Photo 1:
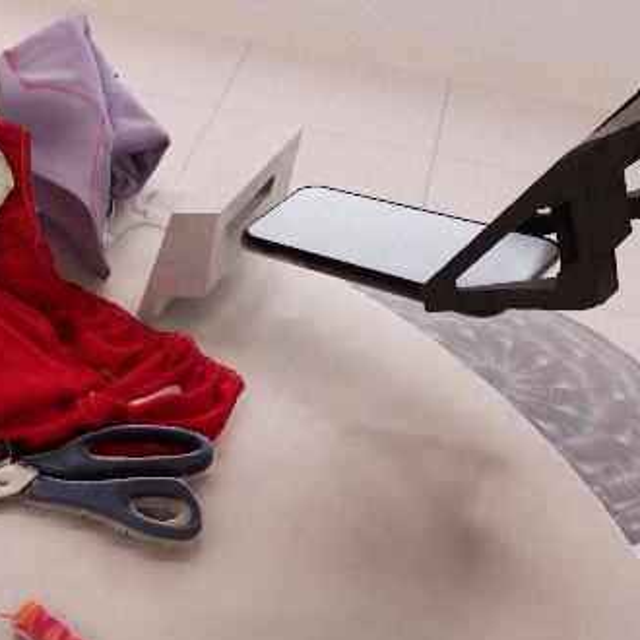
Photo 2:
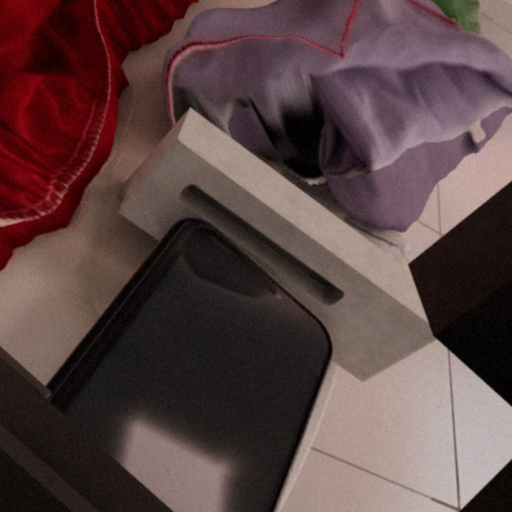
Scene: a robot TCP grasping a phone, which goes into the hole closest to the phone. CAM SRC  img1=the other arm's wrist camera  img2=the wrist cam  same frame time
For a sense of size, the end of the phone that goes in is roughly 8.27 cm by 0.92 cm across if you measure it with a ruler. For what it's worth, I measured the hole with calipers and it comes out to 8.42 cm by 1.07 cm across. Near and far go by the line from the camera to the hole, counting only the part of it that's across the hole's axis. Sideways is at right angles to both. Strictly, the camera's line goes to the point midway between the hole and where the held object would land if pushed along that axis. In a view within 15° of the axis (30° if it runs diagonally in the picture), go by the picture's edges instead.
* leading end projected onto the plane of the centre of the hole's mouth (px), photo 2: (263, 258)
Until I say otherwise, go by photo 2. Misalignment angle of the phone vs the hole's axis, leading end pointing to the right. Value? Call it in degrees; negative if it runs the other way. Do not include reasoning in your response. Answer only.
13
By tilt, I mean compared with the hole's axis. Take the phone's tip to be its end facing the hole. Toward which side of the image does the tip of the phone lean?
Right
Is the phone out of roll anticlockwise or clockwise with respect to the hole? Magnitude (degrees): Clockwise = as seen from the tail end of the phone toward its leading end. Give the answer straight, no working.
0°
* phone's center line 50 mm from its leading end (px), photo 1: (341, 232)
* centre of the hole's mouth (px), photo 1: (249, 208)
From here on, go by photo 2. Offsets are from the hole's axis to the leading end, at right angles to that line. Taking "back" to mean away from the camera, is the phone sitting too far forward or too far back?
too far back
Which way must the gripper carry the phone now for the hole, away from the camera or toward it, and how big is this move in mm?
Toward the camera, 5.4 mm.
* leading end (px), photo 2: (261, 274)
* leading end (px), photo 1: (268, 213)
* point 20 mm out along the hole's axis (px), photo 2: (258, 276)
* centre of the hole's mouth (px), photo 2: (262, 247)
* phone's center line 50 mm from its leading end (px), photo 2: (217, 354)
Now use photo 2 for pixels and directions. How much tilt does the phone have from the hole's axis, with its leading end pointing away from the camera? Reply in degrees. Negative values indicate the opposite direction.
0
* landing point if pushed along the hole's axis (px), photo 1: (249, 213)
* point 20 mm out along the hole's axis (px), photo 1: (281, 208)
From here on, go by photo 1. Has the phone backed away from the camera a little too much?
Yes
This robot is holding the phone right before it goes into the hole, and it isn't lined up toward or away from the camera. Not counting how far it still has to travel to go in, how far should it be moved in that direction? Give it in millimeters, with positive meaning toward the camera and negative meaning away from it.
+5.0 mm
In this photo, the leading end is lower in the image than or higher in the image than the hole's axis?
lower
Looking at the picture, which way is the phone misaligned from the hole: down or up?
Down
